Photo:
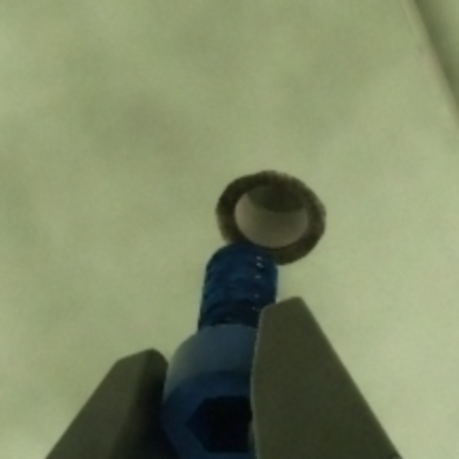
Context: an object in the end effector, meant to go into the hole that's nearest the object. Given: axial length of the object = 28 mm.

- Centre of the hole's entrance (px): [271, 218]
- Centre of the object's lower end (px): [242, 271]
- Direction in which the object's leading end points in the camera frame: [-0.01, -0.51, 0.86]
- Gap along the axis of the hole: 13 mm
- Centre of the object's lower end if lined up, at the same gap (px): [258, 273]
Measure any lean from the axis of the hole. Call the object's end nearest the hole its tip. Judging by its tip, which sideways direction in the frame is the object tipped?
Left
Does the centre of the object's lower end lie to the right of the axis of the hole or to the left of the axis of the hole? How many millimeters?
Left, 2 mm
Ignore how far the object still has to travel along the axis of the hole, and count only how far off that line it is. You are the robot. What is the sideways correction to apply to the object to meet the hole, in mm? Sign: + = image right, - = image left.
+2 mm
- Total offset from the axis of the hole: 2 mm
